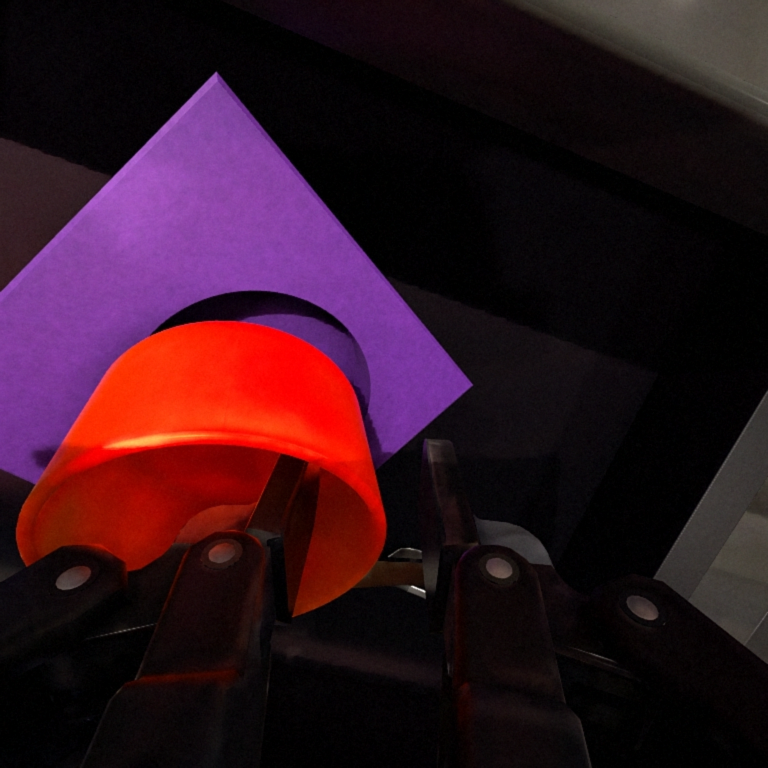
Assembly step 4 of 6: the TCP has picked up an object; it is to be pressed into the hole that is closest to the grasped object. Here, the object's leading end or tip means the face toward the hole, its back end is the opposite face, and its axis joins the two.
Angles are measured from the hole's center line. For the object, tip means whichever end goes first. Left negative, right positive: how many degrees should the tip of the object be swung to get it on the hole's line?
-9°

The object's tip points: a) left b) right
b

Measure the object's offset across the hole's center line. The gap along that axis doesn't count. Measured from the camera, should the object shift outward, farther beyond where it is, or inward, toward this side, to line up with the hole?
Outward

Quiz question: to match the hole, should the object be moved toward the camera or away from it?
Away from it

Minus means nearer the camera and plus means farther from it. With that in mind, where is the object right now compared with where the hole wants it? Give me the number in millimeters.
-1.6 mm

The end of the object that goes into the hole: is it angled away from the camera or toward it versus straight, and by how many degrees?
Toward the camera, 10°

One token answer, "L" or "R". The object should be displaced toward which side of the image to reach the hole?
R

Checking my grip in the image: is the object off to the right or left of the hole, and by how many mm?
Left, 5.3 mm

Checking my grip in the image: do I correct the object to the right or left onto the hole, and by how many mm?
Right, 5.3 mm
